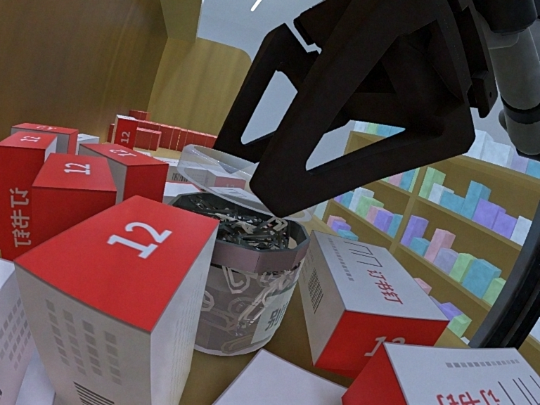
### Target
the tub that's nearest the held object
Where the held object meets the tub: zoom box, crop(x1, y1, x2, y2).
crop(130, 70, 390, 330)
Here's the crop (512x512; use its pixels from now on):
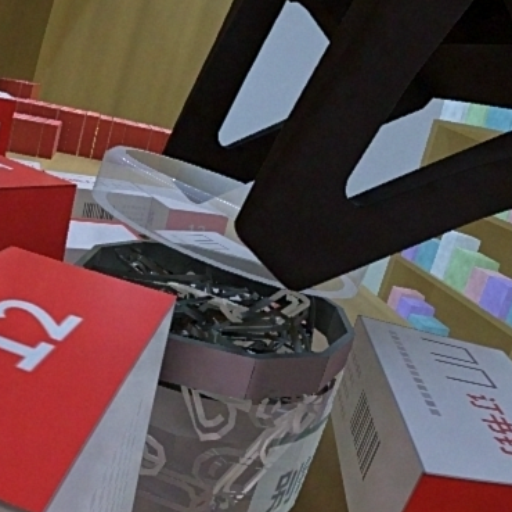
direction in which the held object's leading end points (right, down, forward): [-0.37, 0.91, 0.18]
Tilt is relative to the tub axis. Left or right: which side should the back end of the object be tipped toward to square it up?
Left
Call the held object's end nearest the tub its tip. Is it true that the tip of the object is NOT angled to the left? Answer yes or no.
no
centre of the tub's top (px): (217, 287)
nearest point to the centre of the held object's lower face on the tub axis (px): (226, 256)
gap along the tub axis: 5.7 mm
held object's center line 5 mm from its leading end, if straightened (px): (233, 211)
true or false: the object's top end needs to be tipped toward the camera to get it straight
true
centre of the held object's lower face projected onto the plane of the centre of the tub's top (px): (219, 262)
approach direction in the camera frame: [-0.27, 0.93, 0.25]
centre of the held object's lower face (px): (227, 235)
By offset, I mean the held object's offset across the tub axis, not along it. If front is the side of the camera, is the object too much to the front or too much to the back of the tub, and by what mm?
Too much to the back, 15.3 mm.
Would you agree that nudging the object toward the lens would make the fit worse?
No
